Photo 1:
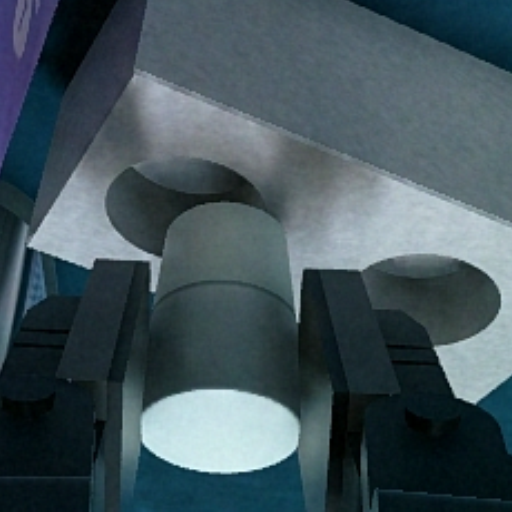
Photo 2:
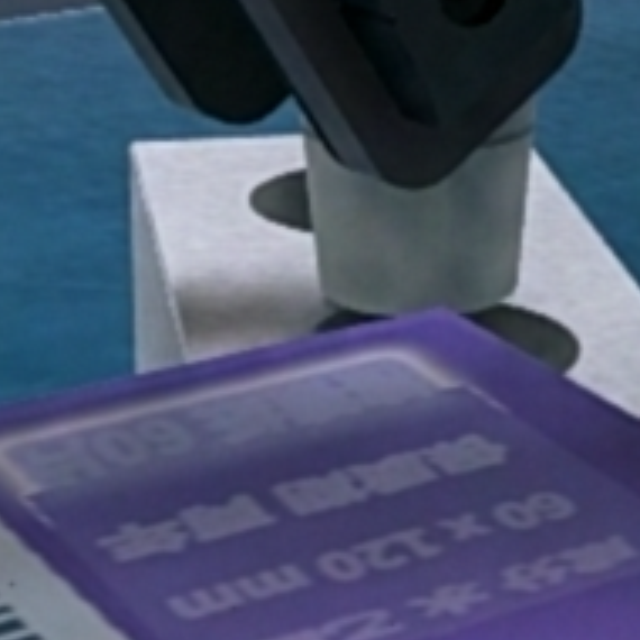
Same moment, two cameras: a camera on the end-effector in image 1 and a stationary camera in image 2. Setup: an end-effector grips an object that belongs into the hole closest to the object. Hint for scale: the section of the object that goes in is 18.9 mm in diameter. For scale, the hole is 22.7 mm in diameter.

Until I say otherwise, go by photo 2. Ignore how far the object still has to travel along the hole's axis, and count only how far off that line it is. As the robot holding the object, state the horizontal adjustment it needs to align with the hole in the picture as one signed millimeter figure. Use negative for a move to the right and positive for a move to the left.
-2.1 mm
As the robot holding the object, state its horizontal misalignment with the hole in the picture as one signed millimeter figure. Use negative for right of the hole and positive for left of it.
+2.1 mm
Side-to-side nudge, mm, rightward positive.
2.1 mm
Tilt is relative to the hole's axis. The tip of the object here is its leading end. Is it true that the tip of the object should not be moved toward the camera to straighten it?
Yes
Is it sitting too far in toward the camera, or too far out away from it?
Too far out away from it
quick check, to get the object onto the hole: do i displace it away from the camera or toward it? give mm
toward the camera, 5.9 mm
